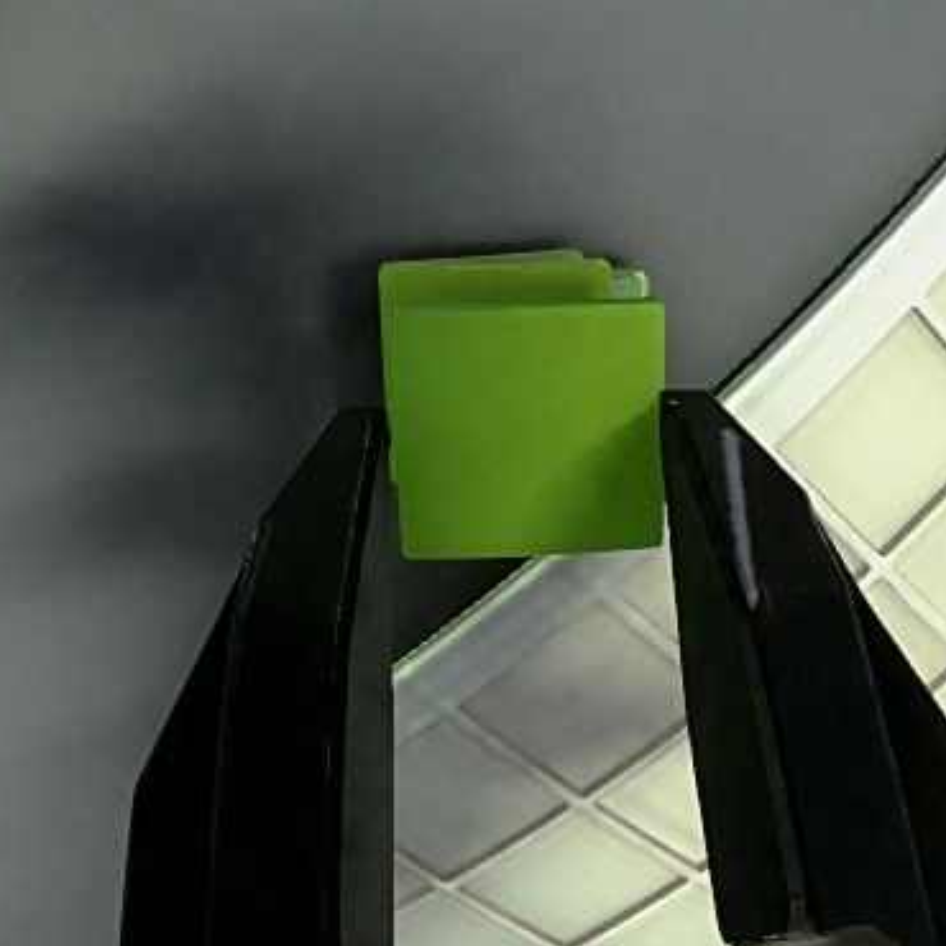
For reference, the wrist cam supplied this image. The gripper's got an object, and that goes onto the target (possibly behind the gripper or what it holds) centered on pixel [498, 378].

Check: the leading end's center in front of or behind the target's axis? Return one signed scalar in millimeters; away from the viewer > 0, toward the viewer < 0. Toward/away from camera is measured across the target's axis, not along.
2
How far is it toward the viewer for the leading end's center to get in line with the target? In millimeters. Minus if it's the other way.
2
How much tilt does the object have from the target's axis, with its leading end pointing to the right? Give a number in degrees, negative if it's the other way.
0
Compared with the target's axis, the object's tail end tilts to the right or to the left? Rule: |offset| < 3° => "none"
none
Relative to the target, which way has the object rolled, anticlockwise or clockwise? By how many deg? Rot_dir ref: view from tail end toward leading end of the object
0°
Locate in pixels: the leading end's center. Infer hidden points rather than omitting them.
(528, 428)
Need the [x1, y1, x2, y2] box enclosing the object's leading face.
[390, 295, 658, 546]
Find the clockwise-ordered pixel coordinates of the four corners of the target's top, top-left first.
(377, 267), (611, 260), (615, 477), (390, 486)
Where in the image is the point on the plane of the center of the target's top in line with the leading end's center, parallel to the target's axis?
(522, 389)
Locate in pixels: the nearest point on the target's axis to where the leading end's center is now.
(501, 415)
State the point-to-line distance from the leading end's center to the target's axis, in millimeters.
3
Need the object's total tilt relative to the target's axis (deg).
0
